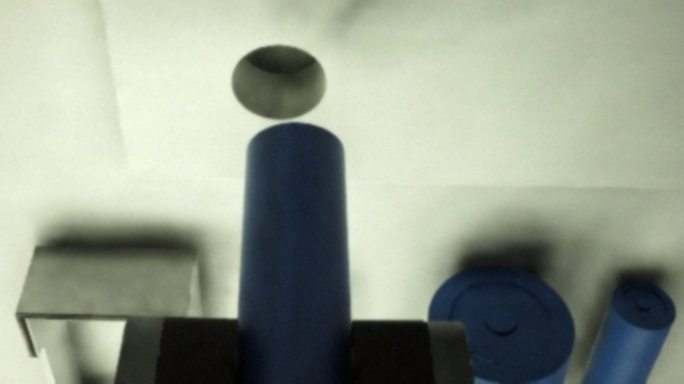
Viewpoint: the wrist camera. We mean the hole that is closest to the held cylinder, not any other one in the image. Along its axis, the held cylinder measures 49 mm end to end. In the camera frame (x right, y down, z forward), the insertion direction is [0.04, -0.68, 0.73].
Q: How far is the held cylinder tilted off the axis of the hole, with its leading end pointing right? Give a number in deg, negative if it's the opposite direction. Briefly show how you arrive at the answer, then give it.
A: Leading end at (295, 152)
30 mm back along its center line: (294, 316)
If it were straight, that would be at (292, 302)
The difference has a component of 2.9 px right
At about 7.18 px/mm, that's 2.9 / 7.18 = 0.4 mm
Its back end leans asin(0.4 / 30) = 1° that way, so its leading end points left
Final answer: -1
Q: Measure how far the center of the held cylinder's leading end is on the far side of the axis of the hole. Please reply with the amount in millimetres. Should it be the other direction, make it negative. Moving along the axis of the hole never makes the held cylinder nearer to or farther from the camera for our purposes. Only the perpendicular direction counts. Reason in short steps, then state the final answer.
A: Leading end at (295, 152), hole at (279, 84)
Gap along the axis ≈ 20.3 mm
Pushed straight in, it lands at (297, 74)
Its miss has a component of 9.7 px toward the camera
Scale that way ≈ 4.33 px/mm
Offset = 9.7 / 4.33 = 2.2 mm
Final answer: -2.2
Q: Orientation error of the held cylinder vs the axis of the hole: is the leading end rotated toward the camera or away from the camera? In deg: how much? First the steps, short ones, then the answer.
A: Leading end at (295, 152)
30 mm back along its center line: (294, 316)
If it were straight, that would be at (292, 302)
The difference has a component of 15.8 px away from the camera
At about 4.33 px/mm, that's 15.8 / 4.33 = 3.6 mm
Its back end leans asin(3.6 / 30) = 7° that way, so its leading end points toward the camera
Final answer: 7° toward
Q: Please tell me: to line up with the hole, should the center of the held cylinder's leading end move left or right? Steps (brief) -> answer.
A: Leading end at (295, 152), hole at (279, 84)
Gap along the axis ≈ 20.3 mm
Pushed straight in, it lands at (297, 74)
Its miss has a component of 17.6 px right
Scale that way ≈ 5.54 px/mm
Offset = 17.6 / 5.54 = 3.2 mm
Final answer: Left
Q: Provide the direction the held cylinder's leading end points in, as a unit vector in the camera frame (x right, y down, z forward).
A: [0.02, -0.76, 0.64]
